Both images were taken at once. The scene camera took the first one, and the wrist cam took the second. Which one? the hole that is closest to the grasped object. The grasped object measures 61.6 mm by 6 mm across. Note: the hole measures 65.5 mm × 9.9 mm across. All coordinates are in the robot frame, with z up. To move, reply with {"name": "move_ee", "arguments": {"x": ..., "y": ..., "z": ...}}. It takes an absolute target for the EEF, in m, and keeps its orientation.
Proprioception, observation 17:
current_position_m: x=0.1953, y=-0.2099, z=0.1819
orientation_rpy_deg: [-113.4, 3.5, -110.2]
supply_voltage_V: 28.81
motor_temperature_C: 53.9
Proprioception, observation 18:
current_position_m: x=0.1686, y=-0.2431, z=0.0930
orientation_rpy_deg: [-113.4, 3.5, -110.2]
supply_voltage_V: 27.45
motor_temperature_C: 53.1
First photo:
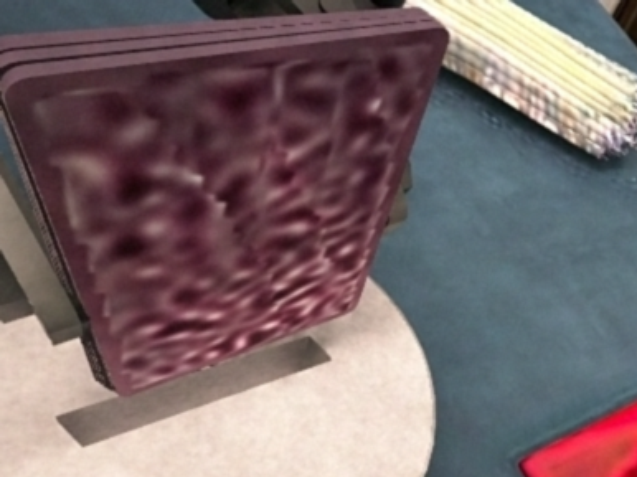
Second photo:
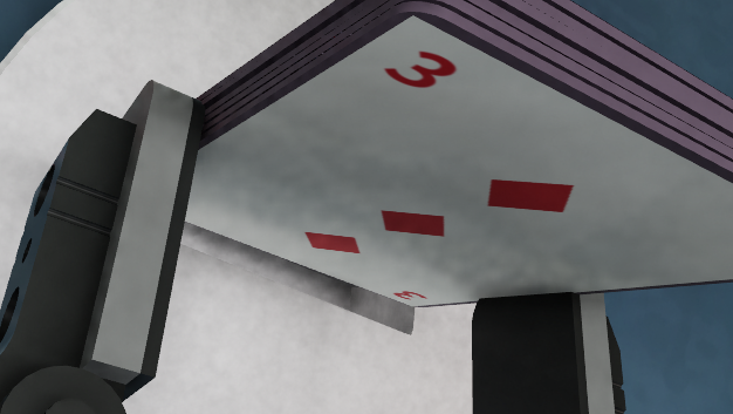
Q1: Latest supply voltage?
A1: 27.45 V

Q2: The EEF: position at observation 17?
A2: x=0.1953, y=-0.2099, z=0.1819

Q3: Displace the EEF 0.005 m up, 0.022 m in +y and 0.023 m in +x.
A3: {"name": "move_ee", "arguments": {"x": 0.1916, "y": -0.2211, "z": 0.0980}}
